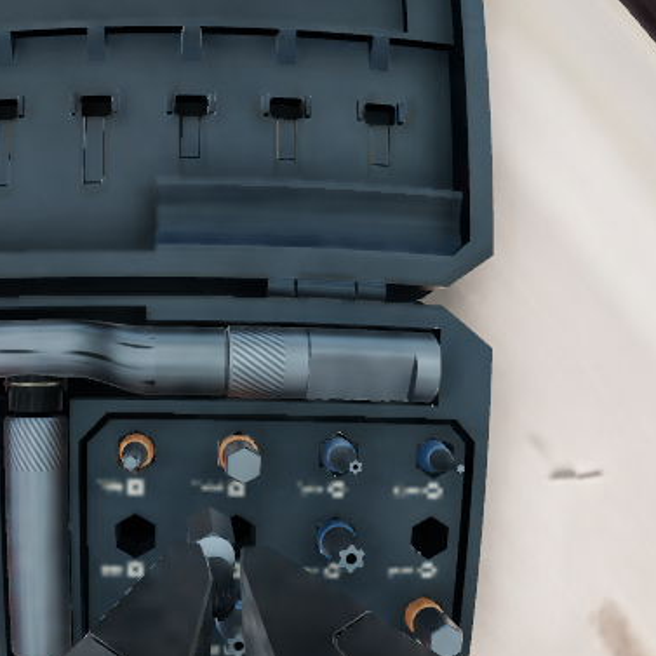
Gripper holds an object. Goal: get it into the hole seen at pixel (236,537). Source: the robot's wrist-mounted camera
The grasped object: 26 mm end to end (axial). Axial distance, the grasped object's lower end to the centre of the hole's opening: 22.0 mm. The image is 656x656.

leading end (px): (208, 527)
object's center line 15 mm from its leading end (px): (215, 574)
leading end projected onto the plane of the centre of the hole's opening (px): (205, 500)
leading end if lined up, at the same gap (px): (244, 569)

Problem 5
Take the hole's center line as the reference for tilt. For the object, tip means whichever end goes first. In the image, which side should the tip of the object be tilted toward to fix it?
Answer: Right

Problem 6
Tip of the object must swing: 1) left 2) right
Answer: 2

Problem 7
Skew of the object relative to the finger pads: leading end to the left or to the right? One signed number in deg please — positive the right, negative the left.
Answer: -1

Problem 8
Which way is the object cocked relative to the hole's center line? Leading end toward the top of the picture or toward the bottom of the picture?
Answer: up

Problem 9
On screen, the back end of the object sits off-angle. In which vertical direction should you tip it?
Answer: Up

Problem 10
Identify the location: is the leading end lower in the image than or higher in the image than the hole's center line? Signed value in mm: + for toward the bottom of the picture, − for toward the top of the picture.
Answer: -6.6

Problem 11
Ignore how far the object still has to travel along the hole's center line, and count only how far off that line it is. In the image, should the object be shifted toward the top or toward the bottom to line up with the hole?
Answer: Toward the bottom

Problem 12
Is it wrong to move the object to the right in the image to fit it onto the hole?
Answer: No

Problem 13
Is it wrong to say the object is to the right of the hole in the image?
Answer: Yes
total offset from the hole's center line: 8.6 mm
